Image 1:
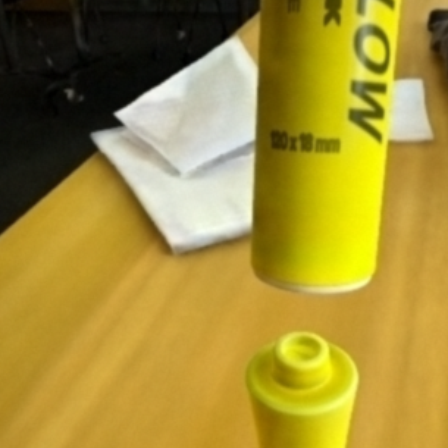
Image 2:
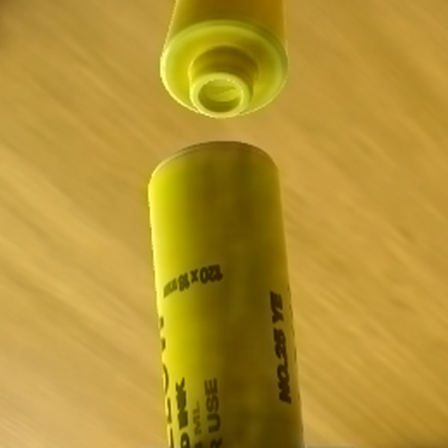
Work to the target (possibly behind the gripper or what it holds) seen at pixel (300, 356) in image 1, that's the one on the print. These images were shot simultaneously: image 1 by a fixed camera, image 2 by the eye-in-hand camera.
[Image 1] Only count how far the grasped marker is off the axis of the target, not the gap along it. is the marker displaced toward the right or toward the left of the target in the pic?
toward the right

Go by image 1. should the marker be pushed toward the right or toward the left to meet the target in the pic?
toward the left

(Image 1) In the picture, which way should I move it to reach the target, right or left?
left

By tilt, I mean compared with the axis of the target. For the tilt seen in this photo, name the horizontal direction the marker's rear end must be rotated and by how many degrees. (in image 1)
Left, 3.4°

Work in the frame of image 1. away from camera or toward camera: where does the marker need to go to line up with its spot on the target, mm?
toward camera, 1.1 mm

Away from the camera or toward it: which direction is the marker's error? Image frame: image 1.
Away from the camera.

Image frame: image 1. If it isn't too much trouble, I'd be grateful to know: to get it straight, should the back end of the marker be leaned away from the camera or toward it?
Toward

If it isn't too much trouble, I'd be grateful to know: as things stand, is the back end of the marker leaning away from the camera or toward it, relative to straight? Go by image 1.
Away

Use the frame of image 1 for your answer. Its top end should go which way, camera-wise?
Toward the camera.
